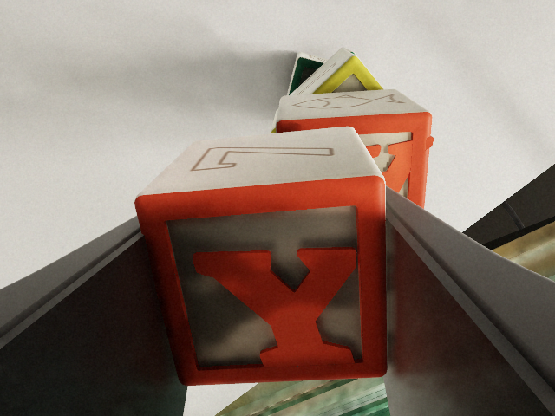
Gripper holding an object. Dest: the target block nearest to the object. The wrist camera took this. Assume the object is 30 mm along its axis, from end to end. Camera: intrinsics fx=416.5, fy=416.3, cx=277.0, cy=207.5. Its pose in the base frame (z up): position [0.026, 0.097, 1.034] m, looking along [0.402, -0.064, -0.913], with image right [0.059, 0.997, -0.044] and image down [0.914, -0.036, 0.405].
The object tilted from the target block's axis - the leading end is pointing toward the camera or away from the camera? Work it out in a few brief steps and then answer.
If it were straight, the object would be seen about 24° from end-on
It's seen about 22° from end-on
Its tail end leans 24 - 22 = 2° toward the camera, so its leading end points away from the camera
Answer: Away
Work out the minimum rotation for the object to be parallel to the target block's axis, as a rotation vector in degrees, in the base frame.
[0, 2, 0]
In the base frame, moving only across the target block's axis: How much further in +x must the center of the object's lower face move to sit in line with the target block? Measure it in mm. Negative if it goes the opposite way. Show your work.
Move right ≈ 14.9 mm, along [-0.08, 1.00, 0.00]
Move away from the camera ≈ 0.2 mm, along [1.00, 0.08, 0.00]
x: 14.9 × -0.08 + 0.2 × 1.0 = -1.0 mm
Answer: -1.0
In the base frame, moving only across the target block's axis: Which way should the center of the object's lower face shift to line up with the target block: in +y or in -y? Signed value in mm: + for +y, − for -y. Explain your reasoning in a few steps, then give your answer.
Move right ≈ 14.9 mm, along [-0.08, 1.00, 0.00]
Move away from the camera ≈ 0.2 mm, along [1.00, 0.08, 0.00]
y: 14.9 × 1.0 + 0.2 × 0.08 = 14.9 mm
Answer: +14.9
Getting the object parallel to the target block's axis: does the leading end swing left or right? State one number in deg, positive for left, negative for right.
0
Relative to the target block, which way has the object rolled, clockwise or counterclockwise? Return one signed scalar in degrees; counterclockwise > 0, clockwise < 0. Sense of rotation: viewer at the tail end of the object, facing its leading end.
+3
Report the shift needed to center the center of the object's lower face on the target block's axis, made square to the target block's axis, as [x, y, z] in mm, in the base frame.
[-1.0, 14.9, 0.0]
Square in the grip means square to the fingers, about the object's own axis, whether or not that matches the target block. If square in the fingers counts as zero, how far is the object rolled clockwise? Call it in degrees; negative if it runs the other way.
-2
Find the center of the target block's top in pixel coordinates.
(353, 189)
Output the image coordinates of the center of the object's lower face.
(280, 208)
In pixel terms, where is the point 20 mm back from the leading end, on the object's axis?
(274, 258)
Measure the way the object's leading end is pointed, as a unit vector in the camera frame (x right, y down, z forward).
[0.05, -0.38, 0.92]
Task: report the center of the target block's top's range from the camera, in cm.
8.7 cm
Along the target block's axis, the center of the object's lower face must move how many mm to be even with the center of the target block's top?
5.8 mm
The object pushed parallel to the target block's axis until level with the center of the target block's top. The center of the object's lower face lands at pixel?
(281, 196)
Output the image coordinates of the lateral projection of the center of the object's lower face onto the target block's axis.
(357, 200)
